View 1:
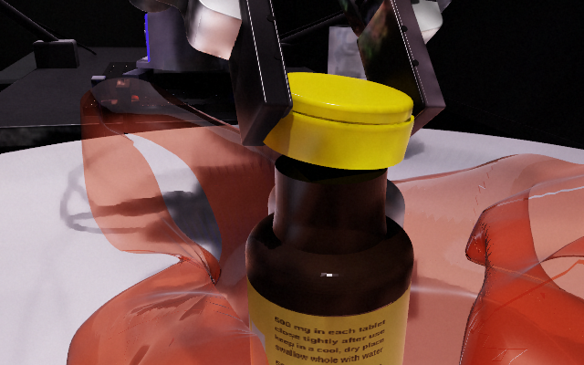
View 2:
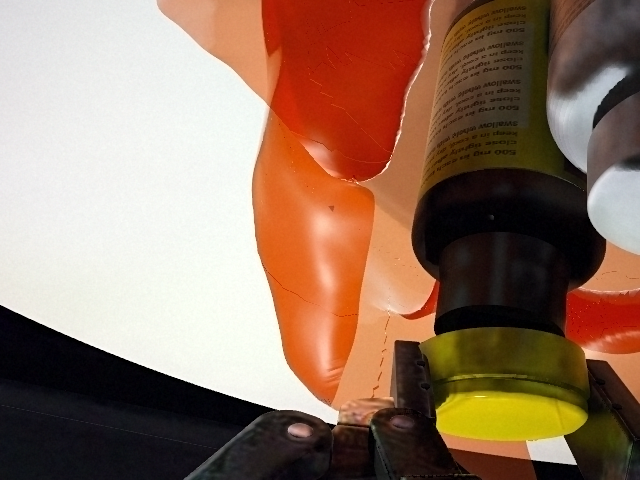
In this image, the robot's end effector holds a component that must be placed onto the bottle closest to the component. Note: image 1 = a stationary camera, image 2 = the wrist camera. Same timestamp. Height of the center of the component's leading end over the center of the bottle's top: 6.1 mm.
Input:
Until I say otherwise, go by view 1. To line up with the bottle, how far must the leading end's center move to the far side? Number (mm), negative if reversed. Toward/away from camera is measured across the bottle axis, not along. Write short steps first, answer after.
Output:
View 1: leading end at [331, 142], bottle at [331, 163]
View 2: leading end at [497, 358], bottle at [498, 336]
Let g be the gap along the axis, d the offset away from view 1's camera, and s the offset to the right in view 1
s ≈ 0.0 mm
In view 1 it looks 5.8 mm out along the axis: 0.94 g + 0.34 d = 5.8
In view 2 it looks 5.4 mm out along the axis: 0.9 g - 0.36 d + 0.26 s = 5.4
Solving: g = 6.1 mm, d = 0.2 mm
=> -0.2
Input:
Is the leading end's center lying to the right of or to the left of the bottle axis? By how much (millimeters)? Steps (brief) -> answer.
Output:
Leading end at [331, 142], bottle at [331, 163]
Gap along the axis ≈ 6.1 mm
Pushed straight on, it lands at [331, 163]
Its miss has a component of 0.1 px left
Scale that way ≈ 3.6 px/mm
Offset = 0.1 / 3.6 = 0.0 mm
=> 0.0 mm
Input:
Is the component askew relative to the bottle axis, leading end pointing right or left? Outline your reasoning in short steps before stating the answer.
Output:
Leading end at [331, 142]
10 mm back along its center line: [337, 106]
If it were straight, that would be at [332, 106]
The difference has a component of 4.9 px right
At about 3.77 px/mm, that's 4.9 / 3.77 = 1.3 mm
Its rear end leans asin(1.3 / 10) = 7° that way, so its leading end points left
=> Left
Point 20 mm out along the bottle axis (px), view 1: [333, 91]
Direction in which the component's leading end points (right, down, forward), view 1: [-0.13, 0.91, 0.39]
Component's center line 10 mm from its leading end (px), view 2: [498, 399]
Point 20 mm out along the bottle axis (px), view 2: [492, 414]
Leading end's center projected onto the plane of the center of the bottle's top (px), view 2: [498, 335]
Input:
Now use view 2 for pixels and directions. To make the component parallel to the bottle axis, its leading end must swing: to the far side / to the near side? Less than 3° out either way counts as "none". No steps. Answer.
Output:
Far side
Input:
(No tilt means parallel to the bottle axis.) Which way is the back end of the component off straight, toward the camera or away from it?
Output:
Away from the camera, by 5°.
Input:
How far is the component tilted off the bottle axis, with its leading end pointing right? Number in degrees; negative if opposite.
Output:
-6
